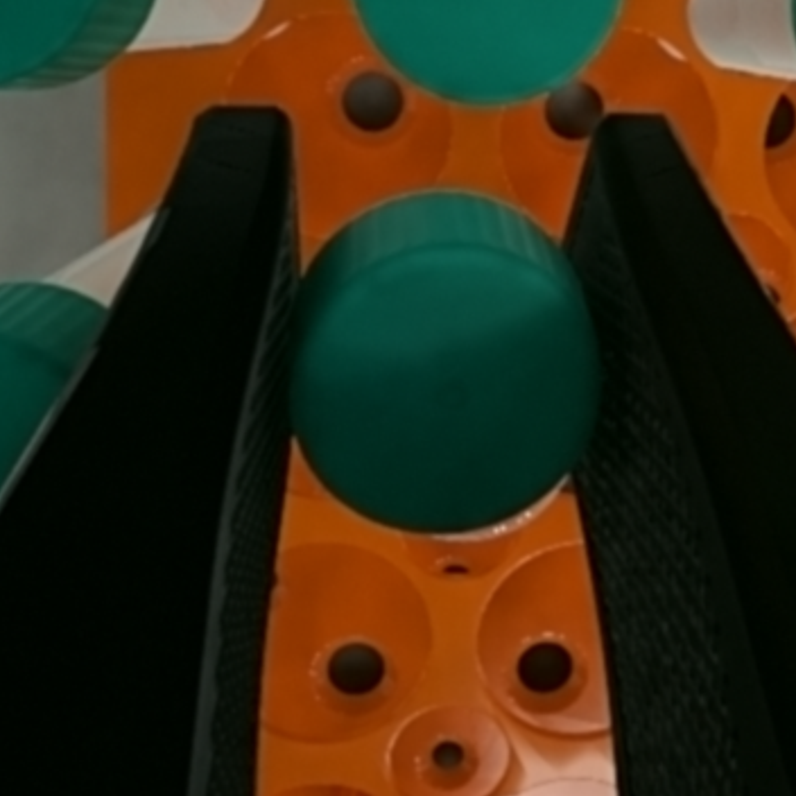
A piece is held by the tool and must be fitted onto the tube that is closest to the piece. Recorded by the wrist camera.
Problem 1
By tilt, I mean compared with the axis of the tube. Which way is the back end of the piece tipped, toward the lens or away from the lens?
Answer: Away from the lens
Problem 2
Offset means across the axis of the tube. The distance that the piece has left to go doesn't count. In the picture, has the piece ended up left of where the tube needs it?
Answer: Yes
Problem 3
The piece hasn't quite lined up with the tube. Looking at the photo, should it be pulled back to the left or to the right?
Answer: It should be pulled back to the right.
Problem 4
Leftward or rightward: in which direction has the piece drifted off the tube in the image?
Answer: Leftward
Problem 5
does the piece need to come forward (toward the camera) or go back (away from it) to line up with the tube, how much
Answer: back, 8.7 mm
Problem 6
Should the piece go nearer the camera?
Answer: No
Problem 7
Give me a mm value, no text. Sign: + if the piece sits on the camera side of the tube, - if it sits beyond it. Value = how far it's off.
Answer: 8.7
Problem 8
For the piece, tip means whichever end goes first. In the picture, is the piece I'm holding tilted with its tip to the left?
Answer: Yes
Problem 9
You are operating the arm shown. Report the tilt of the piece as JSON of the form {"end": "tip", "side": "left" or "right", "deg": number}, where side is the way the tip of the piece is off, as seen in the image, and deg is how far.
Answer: {"end": "tip", "side": "left", "deg": 5}
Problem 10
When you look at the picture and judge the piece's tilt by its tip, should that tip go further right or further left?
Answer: The tip should go further right.
